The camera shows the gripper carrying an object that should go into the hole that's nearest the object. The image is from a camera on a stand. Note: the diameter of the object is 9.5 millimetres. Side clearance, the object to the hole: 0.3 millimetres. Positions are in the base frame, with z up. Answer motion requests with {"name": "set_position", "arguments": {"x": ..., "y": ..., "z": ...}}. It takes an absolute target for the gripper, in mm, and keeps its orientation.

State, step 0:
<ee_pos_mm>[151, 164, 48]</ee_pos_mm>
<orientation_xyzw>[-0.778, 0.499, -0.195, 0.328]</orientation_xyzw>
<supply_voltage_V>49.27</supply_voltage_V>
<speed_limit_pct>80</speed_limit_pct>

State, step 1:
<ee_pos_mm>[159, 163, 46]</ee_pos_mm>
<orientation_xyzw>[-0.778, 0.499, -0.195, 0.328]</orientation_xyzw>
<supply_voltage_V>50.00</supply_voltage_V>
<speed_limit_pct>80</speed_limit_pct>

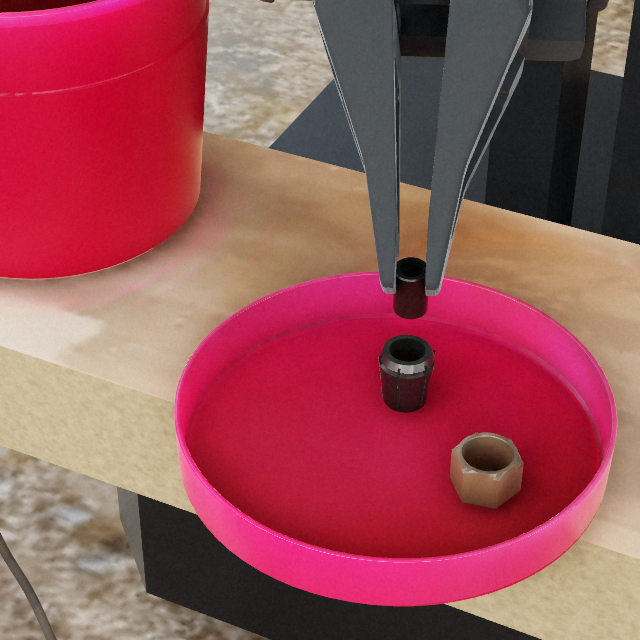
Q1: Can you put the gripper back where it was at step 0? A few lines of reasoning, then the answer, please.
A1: Now at [159, 163, 46]
Move by [-8, 1, 2]
x: 159 - 8 = 151
y: 163 + 1 = 164
z: 46 + 2 = 48
Final answer: {"name": "set_position", "arguments": {"x": 151, "y": 164, "z": 48}}

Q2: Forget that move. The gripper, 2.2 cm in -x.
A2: {"name": "set_position", "arguments": {"x": 137, "y": 163, "z": 46}}

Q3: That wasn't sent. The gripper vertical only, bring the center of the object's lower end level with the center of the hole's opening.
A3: {"name": "set_position", "arguments": {"x": 159, "y": 163, "z": 33}}
